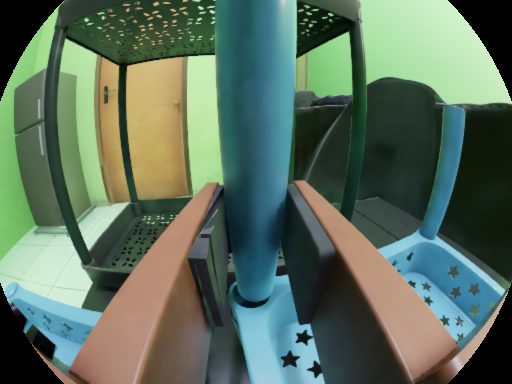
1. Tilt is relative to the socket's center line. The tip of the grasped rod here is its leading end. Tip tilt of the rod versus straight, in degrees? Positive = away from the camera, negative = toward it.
+8°
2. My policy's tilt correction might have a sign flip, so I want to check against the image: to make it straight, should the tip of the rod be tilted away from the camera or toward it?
The tip should be tilted toward the camera.
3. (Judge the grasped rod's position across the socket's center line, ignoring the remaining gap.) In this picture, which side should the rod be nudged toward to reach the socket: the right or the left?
It should be nudged toward the left.
